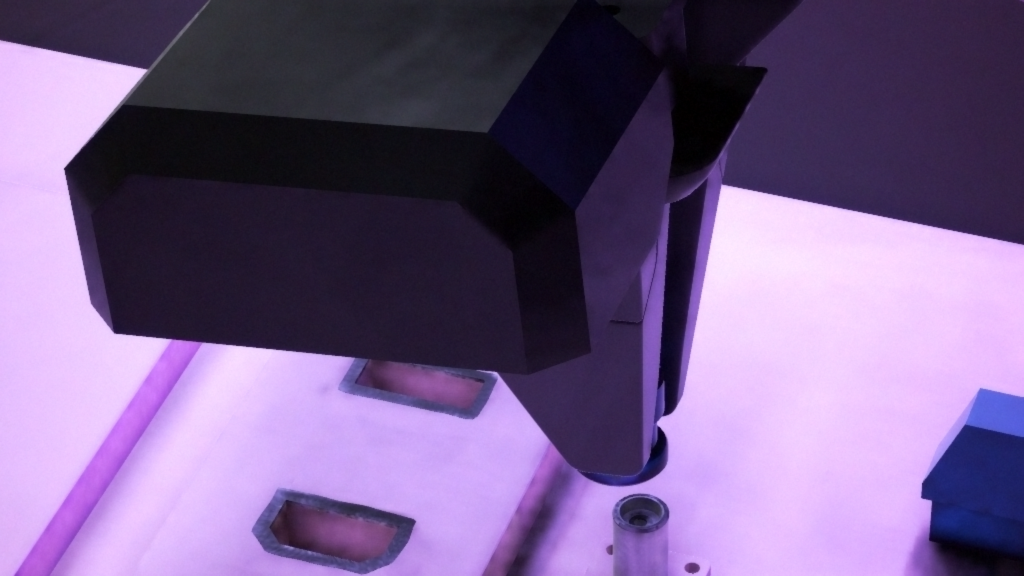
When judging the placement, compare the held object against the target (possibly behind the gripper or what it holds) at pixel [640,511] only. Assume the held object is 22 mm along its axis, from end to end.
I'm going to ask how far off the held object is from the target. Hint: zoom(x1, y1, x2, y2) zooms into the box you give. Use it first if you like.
zoom(470, 316, 730, 576)
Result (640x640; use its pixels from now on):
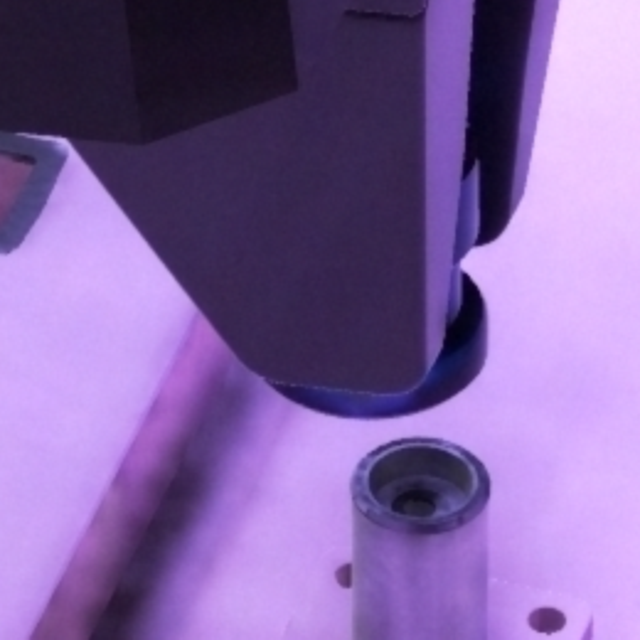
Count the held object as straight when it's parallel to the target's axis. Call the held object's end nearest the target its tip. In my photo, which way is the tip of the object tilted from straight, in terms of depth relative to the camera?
Toward the camera
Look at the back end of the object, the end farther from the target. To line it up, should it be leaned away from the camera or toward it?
Toward it
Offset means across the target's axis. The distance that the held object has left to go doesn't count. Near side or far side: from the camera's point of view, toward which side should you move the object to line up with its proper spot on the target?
Far side
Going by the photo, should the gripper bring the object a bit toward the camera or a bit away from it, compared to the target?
A bit away from the camera, 6.9 mm.
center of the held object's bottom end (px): [369, 353]
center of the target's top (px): [420, 480]
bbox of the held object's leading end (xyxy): [251, 284, 488, 424]
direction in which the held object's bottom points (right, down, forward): [0.03, 0.84, 0.55]
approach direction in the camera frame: [0.02, 0.78, 0.63]
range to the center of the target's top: 54.5 cm
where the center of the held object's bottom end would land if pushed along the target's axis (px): [369, 558]
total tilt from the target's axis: 6°
